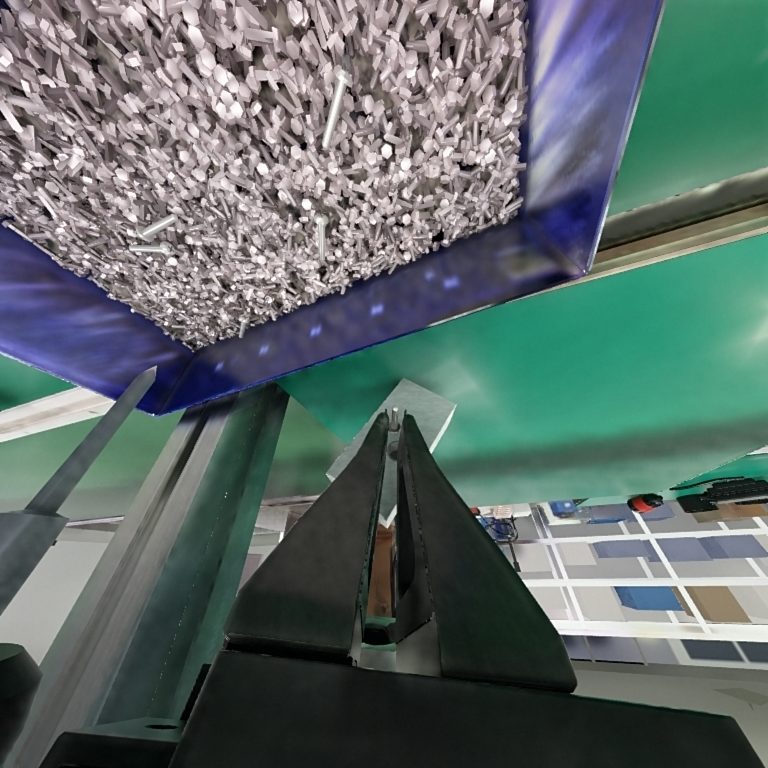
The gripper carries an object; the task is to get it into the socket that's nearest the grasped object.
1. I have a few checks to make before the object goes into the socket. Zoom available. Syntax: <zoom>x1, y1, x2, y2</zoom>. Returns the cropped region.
<zoom>340, 380, 440, 480</zoom>
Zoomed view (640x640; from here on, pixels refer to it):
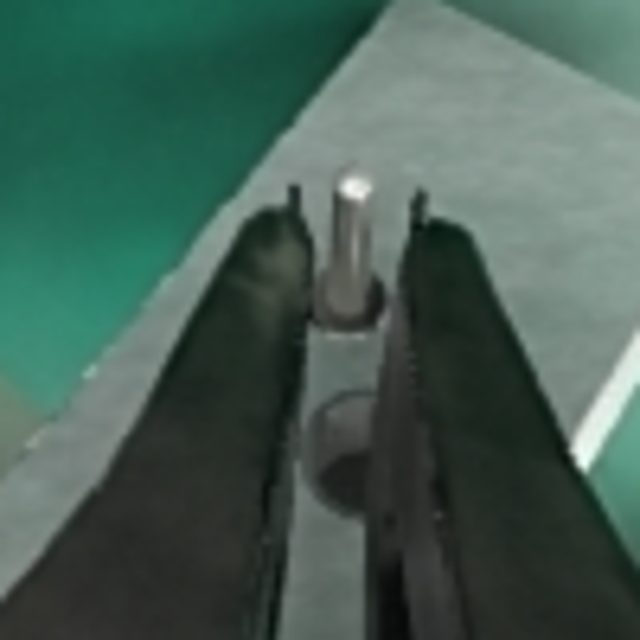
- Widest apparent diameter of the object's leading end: 81 px
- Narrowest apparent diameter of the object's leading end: 72 px
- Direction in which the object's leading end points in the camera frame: [0.01, 0.60, 0.80]
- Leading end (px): x=346, y=311
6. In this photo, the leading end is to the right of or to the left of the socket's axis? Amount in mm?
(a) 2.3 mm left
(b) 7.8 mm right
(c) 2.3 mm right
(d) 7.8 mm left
a
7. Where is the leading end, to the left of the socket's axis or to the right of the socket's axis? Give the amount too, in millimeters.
Left, 2.3 mm
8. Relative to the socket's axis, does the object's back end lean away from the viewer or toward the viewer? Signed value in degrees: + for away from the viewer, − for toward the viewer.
0
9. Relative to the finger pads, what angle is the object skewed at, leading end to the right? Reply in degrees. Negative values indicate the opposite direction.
2
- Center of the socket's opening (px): x=369, y=453
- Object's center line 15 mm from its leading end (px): x=352, y=209
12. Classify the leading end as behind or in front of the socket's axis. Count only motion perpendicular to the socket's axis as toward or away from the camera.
Behind
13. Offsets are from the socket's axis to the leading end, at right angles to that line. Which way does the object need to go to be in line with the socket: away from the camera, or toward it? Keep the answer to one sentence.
It needs to go toward the camera.
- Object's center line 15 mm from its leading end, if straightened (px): x=348, y=207
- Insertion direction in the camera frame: [0.02, 0.61, 0.79]
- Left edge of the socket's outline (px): x=308, y=449
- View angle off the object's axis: 27°
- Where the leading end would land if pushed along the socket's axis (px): x=343, y=430
